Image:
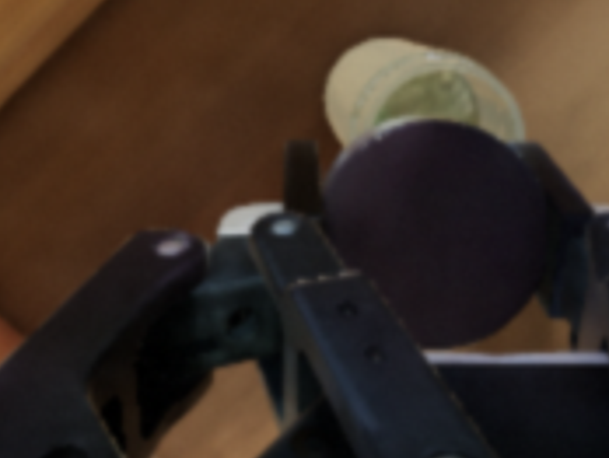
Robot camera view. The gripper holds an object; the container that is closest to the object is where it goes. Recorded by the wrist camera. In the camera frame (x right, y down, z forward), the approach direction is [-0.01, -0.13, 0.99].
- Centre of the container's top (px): [443, 143]
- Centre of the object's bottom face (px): [422, 223]
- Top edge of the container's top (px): [445, 60]
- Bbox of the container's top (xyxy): [360, 60, 525, 223]
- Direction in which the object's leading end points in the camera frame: [0.01, -0.05, 1.00]
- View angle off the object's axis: 16 degrees
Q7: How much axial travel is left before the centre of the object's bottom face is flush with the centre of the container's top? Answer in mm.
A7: Unclear from this far: probably 16 to 35 mm. A closer look would settle it.
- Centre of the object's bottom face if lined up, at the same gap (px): [471, 165]
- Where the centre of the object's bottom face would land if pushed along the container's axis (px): [401, 193]
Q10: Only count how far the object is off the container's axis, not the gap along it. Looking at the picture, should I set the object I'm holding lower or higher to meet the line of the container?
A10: higher
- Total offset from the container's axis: 15.3 mm
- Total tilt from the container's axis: 5 degrees
